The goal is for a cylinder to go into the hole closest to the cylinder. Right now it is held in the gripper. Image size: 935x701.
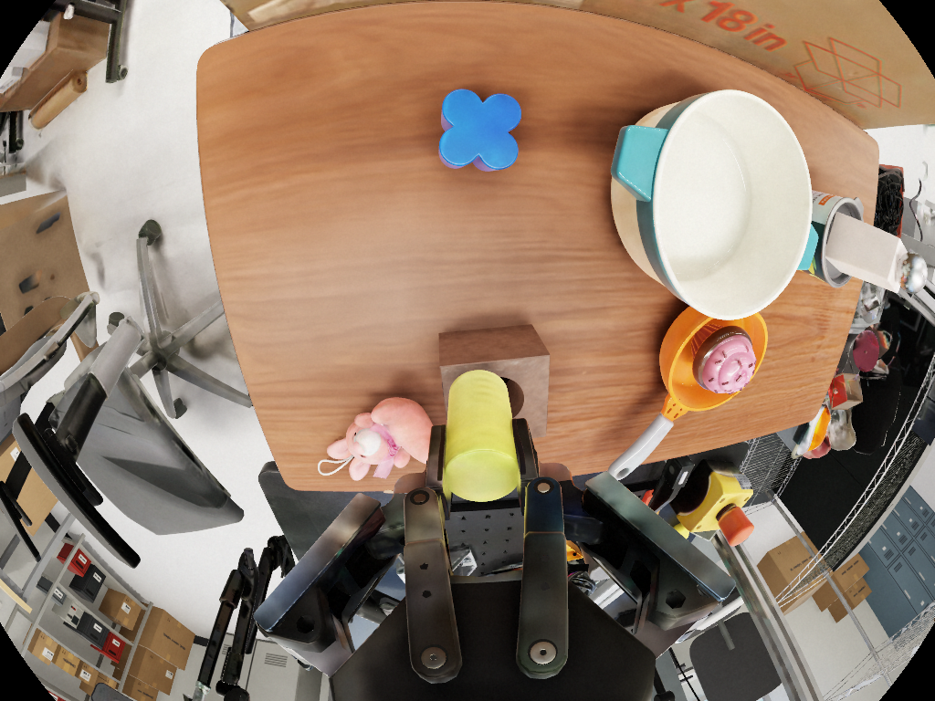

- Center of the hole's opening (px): (495,401)
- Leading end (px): (478,394)
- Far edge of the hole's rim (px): (500,424)
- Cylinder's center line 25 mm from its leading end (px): (480,425)
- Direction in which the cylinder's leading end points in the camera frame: [0.00, -0.46, 0.89]
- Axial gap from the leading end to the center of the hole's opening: 9 mm
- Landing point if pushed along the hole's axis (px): (476,385)

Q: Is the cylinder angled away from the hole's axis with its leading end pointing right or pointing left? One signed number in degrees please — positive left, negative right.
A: -4

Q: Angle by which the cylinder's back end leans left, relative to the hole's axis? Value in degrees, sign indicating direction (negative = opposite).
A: 4

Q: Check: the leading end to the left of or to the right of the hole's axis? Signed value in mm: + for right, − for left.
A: -8

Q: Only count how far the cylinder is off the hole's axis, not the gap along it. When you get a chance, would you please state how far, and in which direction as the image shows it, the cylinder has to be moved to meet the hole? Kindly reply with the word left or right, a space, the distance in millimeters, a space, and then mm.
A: right 8 mm

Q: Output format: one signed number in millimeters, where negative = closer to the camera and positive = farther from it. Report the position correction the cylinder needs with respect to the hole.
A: 13

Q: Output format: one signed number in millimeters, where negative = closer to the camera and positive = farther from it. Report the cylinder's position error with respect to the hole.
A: -13
